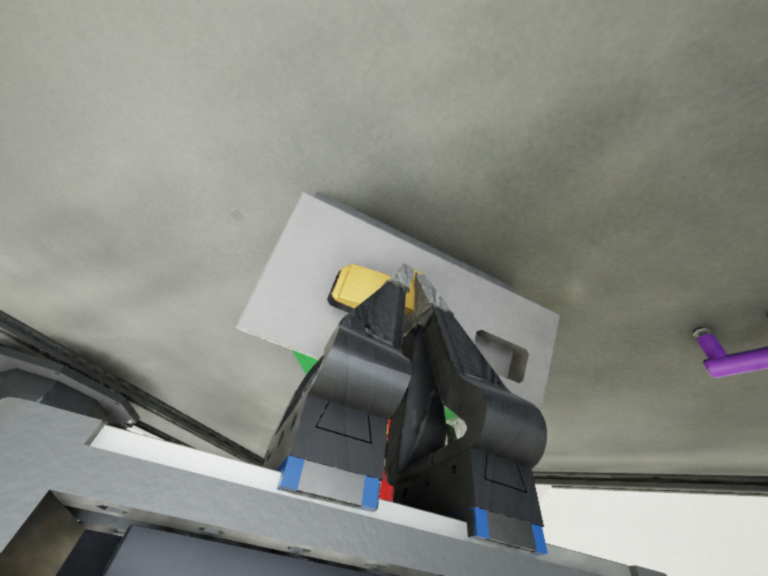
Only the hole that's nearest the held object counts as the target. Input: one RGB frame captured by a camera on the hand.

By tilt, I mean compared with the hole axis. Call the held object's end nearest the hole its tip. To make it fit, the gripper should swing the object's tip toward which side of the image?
Right

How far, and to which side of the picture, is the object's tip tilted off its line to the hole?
6° to the left

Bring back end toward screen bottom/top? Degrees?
Toward screen bottom, 10°

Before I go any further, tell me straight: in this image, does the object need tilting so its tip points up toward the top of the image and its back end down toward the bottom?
Yes
